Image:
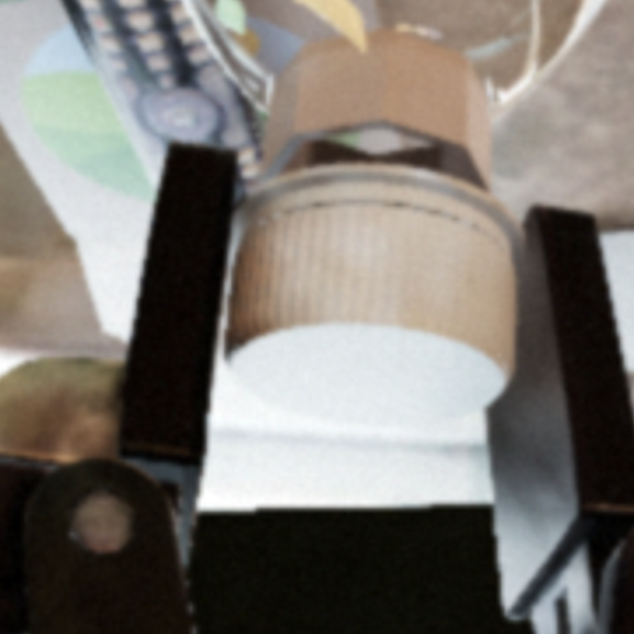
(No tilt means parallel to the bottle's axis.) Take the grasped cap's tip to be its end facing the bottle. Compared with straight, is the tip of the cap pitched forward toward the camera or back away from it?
The tip is pitched forward toward the camera.

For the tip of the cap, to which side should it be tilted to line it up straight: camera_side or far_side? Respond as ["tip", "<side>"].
["tip", "far_side"]

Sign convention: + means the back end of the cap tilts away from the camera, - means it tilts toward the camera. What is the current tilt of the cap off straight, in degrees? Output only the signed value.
+2.6
